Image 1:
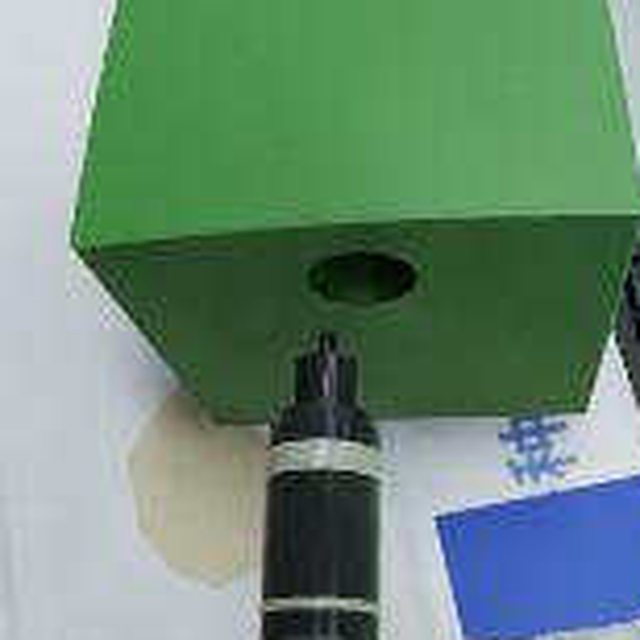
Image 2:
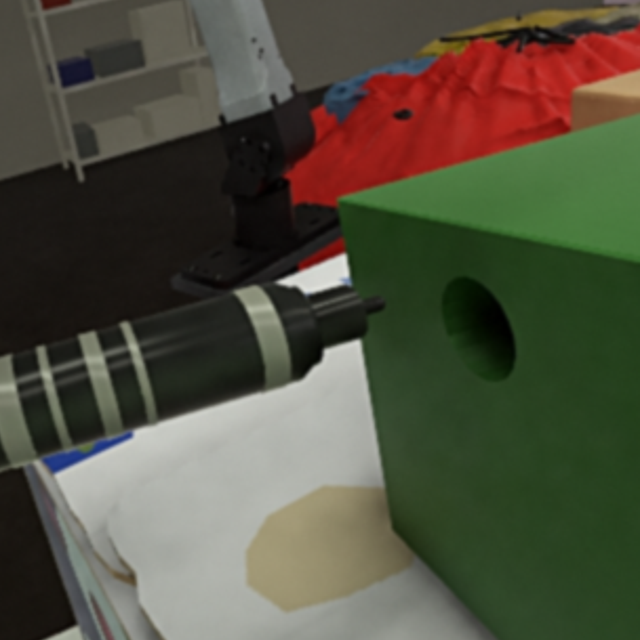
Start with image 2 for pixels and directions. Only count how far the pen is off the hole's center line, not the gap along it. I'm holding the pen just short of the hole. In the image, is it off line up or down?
up
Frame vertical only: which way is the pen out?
Toward the top
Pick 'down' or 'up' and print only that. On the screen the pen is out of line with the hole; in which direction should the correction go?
down
